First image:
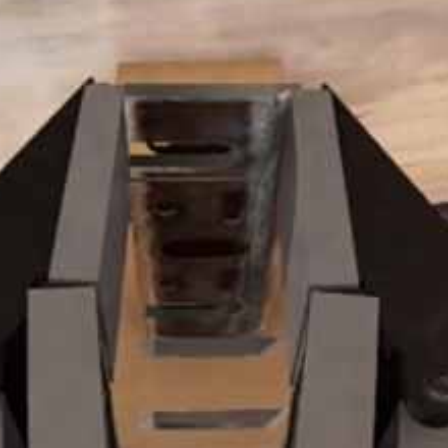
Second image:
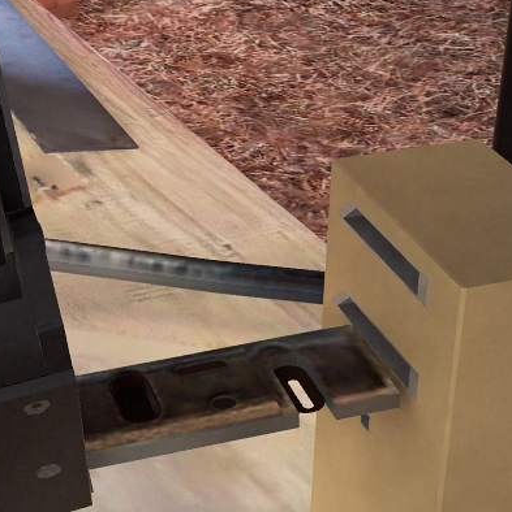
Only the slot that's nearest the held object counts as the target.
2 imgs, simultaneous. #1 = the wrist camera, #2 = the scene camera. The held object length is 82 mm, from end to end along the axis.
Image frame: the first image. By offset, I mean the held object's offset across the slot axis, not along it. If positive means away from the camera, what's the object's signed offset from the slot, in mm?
+3 mm
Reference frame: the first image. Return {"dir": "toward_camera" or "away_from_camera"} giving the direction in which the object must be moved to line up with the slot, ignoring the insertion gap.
{"dir": "toward_camera"}
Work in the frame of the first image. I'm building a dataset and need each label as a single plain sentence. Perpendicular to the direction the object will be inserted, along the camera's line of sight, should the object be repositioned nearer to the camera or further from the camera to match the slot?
It should be repositioned nearer to the camera.
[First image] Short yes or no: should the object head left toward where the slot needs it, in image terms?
No
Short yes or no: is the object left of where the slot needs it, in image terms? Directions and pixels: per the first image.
Yes
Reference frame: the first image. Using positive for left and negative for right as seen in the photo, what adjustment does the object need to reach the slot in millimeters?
-2 mm
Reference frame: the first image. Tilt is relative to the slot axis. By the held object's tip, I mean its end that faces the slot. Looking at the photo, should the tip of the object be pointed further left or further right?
It should be pointed further right.
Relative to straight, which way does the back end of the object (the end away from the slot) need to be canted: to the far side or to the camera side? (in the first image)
Camera side
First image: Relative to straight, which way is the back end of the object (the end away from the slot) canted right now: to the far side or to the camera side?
Far side
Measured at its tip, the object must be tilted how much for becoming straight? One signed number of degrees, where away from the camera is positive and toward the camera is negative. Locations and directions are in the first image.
+3°
